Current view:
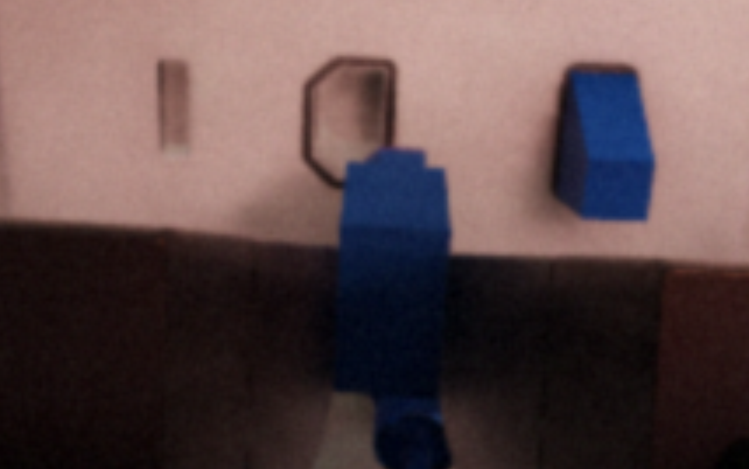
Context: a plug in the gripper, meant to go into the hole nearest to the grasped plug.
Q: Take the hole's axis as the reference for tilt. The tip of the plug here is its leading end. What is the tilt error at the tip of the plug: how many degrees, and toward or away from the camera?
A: 5° away from the camera
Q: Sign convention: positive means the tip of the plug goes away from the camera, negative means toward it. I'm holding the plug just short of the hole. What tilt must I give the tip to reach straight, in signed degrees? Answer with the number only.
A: -5
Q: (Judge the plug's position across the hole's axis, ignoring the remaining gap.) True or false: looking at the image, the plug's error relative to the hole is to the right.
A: True
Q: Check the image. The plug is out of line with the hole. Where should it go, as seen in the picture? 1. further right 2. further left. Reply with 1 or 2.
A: 2
